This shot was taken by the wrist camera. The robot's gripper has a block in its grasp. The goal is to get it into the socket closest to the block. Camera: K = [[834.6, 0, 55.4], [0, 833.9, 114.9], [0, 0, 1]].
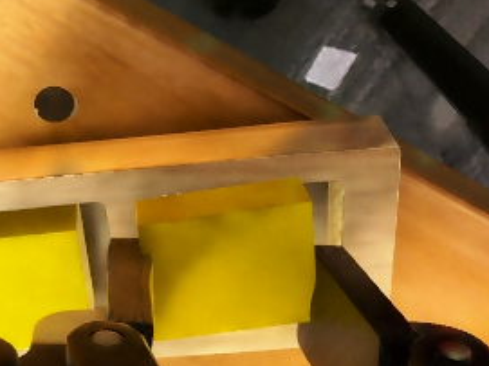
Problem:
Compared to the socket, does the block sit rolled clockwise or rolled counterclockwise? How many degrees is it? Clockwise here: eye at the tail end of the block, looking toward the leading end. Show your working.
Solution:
Across its leading end, its midline runs from (140,257) to (303,234)
Matched to the socket, that would run from (140,253) to (303,238)
So it's rolled about 3° counterclockwise
Answer: Counterclockwise, 3 degrees
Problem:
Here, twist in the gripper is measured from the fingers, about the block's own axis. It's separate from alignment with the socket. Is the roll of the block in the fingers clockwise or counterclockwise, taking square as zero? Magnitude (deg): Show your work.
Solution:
Across its leading end, its midline runs from (140,257) to (303,234)
Square in the fingers, that would run from (140,243) to (303,249)
So it's rolled about 12° counterclockwise
Answer: Counterclockwise, 12 degrees
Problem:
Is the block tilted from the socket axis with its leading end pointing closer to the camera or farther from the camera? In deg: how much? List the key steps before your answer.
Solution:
If it were straight, the block would be seen about 36° from end-on
It's seen about 31° from end-on
Its tail end leans 36 - 31 = 5° closer to the camera, so its leading end points farther from the camera
Answer: Farther, 5 degrees
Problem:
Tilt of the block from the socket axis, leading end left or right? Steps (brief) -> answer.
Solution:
Leading end at (221,246)
10 mm back along its center line: (229,273)
If it were straight, that would be at (228,277)
The difference has a component of 1.7 px right
At about 5.41 px/mm, that's 1.7 / 5.41 = 0.3 mm
Its tail end leans asin(0.3 / 10) = 2° that way, so its leading end points left
Answer: Left
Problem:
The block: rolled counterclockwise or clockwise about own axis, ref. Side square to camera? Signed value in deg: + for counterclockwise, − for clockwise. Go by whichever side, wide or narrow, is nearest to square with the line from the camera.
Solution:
-8
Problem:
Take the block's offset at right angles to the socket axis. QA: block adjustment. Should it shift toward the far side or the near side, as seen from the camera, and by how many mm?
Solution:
Far side, 17.8 mm
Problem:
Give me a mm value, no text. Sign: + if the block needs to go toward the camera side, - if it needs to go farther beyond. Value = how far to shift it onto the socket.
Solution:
-17.8
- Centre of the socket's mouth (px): (251,259)
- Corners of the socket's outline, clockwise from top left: (156,194), (343,178), (339,320), (168,332)
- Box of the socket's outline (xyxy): [156, 178, 343, 332]
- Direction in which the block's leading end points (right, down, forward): [0.03, -0.36, 0.93]
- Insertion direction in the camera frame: [0.04, -0.45, 0.89]
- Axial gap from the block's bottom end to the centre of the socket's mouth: 16.9 mm
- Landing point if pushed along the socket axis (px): (210,200)
